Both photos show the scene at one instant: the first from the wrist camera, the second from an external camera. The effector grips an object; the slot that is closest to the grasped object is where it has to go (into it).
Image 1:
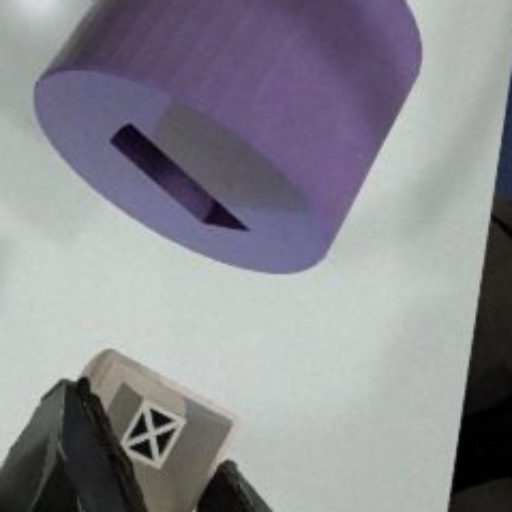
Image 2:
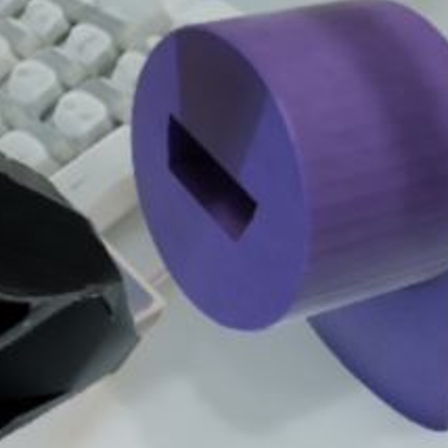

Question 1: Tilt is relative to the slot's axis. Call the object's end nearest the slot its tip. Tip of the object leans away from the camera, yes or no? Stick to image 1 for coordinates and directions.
No
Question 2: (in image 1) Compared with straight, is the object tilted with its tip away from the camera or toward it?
It's tilted with its tip toward the camera.
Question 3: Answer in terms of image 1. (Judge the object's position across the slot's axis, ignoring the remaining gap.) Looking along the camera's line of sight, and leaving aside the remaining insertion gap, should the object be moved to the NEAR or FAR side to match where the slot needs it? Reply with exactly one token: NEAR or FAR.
NEAR
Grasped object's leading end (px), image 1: (165, 376)
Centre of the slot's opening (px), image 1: (174, 181)
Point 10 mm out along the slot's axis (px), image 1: (139, 238)
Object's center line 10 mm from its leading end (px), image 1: (130, 442)
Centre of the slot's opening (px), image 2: (205, 180)
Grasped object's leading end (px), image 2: (114, 268)
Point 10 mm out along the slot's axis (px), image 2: (148, 193)
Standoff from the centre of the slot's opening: 23 mm
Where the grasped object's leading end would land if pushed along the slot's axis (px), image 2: (259, 230)
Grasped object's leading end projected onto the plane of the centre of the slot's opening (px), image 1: (242, 237)
